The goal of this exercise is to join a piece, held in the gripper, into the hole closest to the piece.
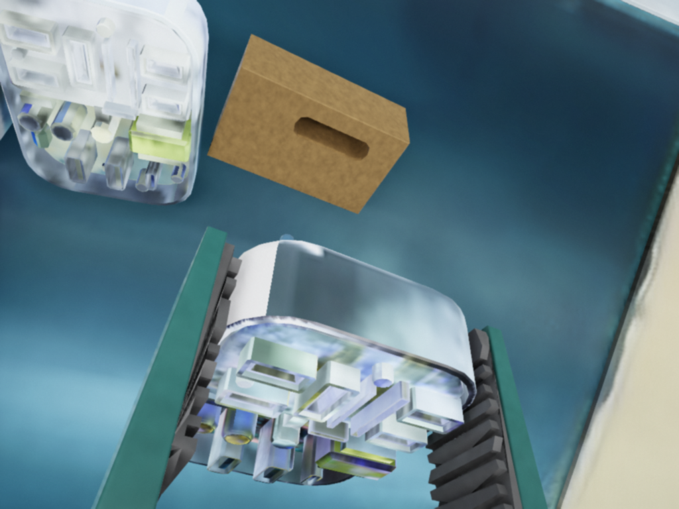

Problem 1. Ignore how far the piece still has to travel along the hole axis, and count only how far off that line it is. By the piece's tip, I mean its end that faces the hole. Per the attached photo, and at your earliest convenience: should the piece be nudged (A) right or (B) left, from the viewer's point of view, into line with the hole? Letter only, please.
A

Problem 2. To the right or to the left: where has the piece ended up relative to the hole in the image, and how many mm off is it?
To the left, 3.5 mm

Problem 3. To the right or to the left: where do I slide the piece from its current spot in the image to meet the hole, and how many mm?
To the right, 3.5 mm

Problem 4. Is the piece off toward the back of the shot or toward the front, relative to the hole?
Toward the back
